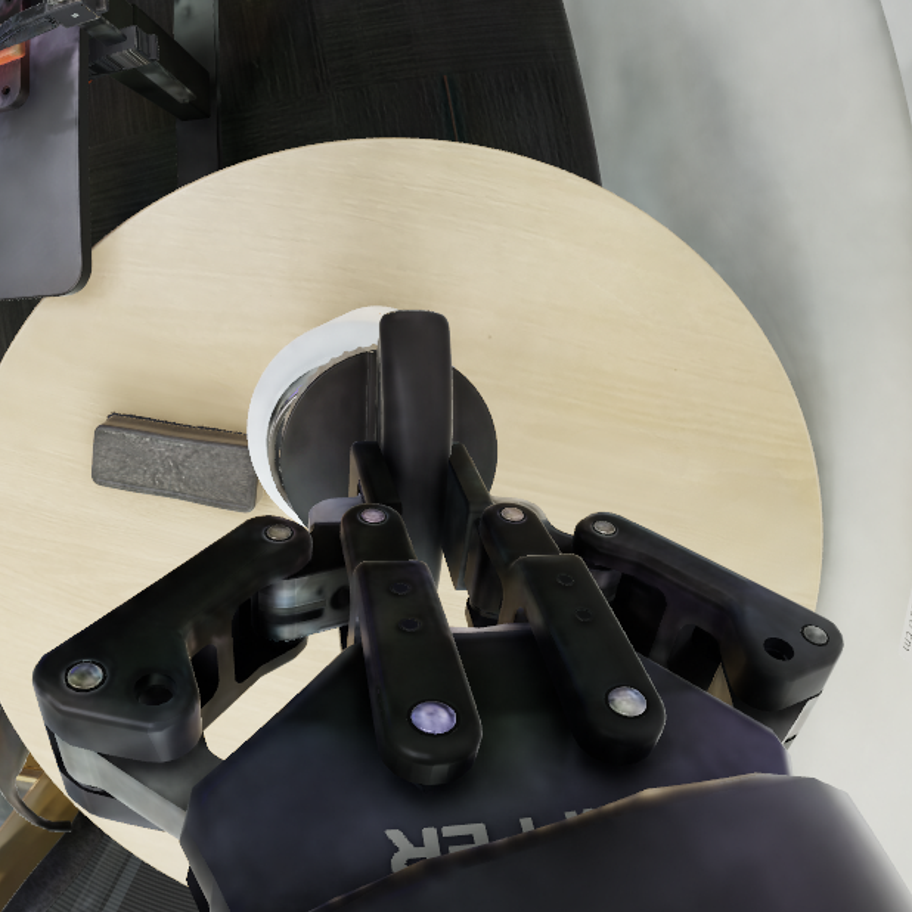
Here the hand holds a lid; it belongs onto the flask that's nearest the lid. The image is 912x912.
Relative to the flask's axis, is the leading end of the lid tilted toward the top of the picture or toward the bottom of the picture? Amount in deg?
Down, 1°
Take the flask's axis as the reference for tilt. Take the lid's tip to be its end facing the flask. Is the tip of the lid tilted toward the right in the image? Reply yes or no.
no
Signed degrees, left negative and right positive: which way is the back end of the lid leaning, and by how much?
+9°
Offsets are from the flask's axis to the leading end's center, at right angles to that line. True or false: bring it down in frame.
True
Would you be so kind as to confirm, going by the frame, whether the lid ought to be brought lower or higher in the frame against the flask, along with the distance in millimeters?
Lower, 6.4 mm
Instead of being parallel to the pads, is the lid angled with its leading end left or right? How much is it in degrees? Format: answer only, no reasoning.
Right, 1°
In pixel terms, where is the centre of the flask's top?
[349, 457]
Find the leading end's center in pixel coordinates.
[383, 445]
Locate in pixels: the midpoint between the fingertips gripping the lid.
[405, 475]
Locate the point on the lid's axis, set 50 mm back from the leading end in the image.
[406, 488]
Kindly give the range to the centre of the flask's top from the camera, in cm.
23.0 cm
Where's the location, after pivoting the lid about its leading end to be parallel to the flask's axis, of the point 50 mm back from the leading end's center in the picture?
[377, 491]
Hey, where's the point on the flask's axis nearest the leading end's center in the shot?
[348, 462]
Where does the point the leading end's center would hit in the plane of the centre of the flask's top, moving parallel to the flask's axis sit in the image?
[384, 441]
